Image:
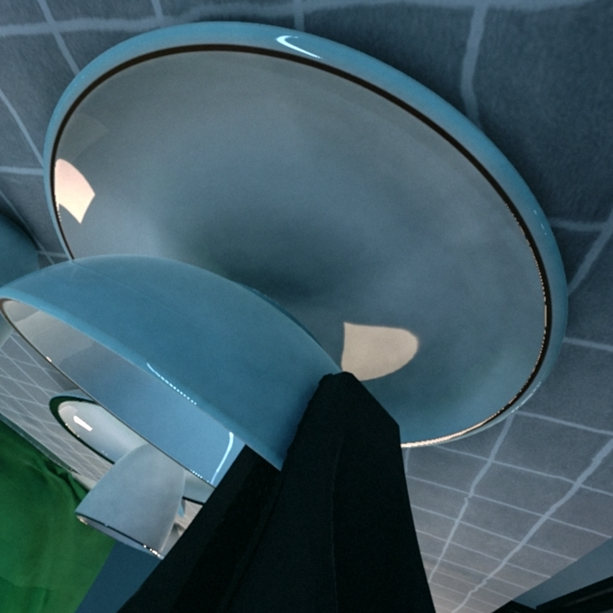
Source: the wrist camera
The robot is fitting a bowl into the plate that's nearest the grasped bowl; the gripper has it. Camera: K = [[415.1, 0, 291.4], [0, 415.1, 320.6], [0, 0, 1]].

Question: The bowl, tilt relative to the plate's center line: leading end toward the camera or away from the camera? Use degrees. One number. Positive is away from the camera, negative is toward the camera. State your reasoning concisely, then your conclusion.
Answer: If it were straight, the bowl would be seen about 57° from end-on
It's seen about 66° from end-on
Its rear end leans 66 - 57 = 9° away from the camera, so its leading end points toward the camera
So: -9
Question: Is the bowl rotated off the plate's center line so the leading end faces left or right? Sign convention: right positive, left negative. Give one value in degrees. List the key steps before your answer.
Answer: Leading end at (260, 336)
30 mm back along its center line: (209, 406)
If it were straight, that would be at (222, 408)
The difference has a component of 12.7 px left
At about 3.2 px/mm, that's 12.7 / 3.2 = 4.0 mm
Its rear end leans asin(4.0 / 30) = 8° that way, so its leading end points right
So: 8
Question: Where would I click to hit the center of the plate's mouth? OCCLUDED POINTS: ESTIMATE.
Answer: (270, 318)
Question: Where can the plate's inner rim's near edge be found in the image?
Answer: (387, 100)
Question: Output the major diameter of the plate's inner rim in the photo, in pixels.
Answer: 516
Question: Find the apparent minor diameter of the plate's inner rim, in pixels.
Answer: 335
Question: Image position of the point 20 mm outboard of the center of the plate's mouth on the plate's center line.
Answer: (248, 361)
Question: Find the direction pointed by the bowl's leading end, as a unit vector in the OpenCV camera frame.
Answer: [0.51, -0.72, 0.47]
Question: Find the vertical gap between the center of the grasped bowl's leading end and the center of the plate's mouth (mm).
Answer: 9.2
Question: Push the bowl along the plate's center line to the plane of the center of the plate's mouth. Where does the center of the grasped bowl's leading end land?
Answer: (270, 317)
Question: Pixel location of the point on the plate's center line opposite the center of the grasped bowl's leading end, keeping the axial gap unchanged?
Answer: (261, 337)
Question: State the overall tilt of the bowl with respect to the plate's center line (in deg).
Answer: 12
